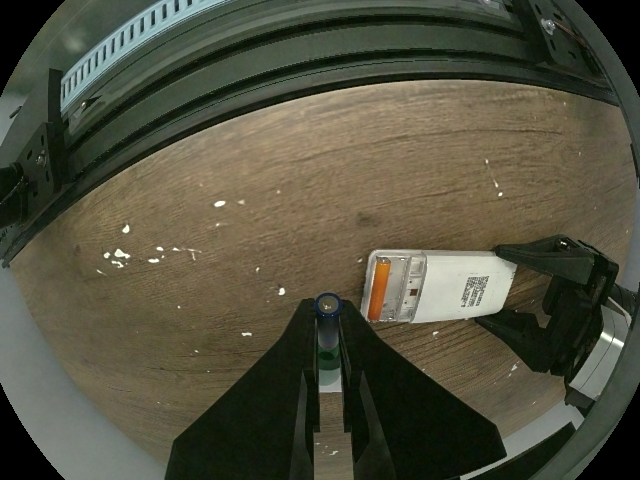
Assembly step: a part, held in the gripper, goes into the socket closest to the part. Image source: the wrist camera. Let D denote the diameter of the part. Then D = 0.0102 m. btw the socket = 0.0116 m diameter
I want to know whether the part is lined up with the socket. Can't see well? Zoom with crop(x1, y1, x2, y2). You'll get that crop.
crop(280, 290, 380, 390)
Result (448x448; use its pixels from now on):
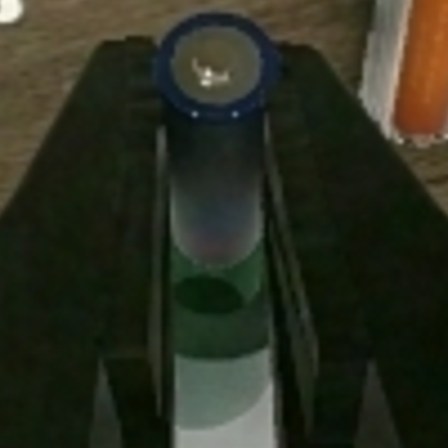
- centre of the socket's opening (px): (212, 270)
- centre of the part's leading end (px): (217, 228)
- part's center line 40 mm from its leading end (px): (216, 82)
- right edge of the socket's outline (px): (261, 279)
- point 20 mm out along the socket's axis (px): (226, 202)
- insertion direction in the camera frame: [-0.04, 0.73, 0.68]
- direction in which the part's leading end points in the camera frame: [0.03, 0.67, 0.75]
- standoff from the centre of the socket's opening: 5.4 mm
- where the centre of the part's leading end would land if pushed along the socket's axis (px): (213, 245)
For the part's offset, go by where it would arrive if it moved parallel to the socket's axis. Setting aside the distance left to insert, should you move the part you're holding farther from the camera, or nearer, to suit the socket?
Nearer
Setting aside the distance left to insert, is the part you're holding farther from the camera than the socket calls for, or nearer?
Farther
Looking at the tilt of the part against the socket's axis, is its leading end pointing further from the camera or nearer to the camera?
further
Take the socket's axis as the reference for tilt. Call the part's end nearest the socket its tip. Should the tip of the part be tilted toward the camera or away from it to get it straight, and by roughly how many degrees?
Toward the camera, 6°
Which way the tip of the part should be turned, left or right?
It should be turned to the left.
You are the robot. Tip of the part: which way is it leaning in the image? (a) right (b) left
a
